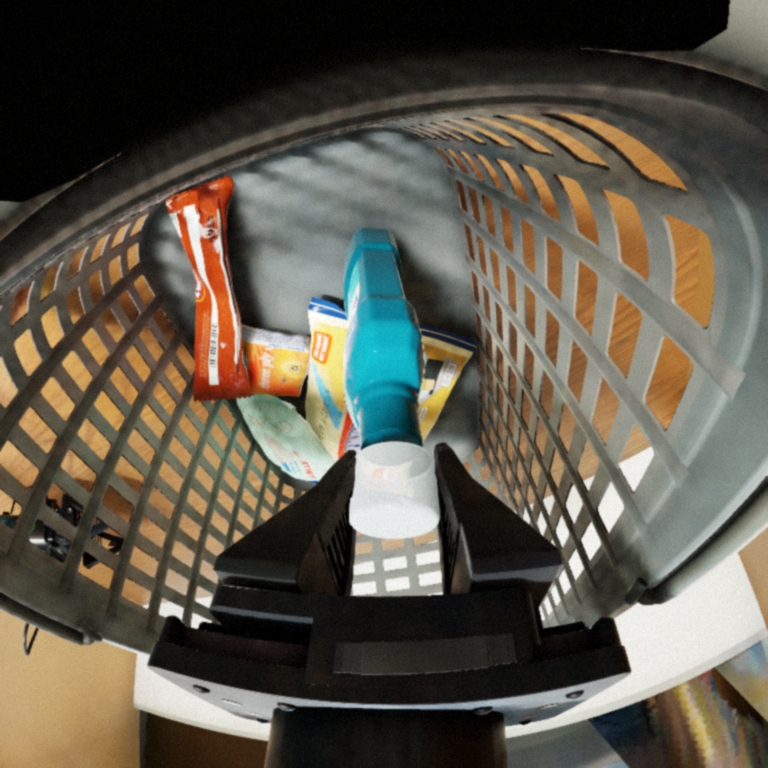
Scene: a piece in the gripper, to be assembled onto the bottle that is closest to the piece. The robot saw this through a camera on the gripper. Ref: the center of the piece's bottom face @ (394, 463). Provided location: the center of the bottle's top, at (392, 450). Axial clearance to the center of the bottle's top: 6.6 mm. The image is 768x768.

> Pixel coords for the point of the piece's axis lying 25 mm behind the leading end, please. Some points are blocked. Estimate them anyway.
(394, 520)
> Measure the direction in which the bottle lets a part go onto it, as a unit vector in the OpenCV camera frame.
[-0.08, -0.68, 0.73]
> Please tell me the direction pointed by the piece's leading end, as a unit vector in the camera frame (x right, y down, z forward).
[0.01, -0.74, 0.67]
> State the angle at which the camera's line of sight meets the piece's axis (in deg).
59 deg
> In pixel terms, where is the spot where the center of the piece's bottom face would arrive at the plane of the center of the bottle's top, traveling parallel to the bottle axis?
(392, 450)
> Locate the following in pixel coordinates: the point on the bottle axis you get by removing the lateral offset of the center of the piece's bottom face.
(393, 463)
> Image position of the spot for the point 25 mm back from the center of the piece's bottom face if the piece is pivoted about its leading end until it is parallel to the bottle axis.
(400, 518)
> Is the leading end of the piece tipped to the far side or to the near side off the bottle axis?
Near side
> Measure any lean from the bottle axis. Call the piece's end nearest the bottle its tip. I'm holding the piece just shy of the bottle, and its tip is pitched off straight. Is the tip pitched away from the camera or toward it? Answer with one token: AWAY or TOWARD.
TOWARD
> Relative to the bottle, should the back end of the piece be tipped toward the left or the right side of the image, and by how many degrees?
Toward the right side, 6 degrees
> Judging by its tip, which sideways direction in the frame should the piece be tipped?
Left
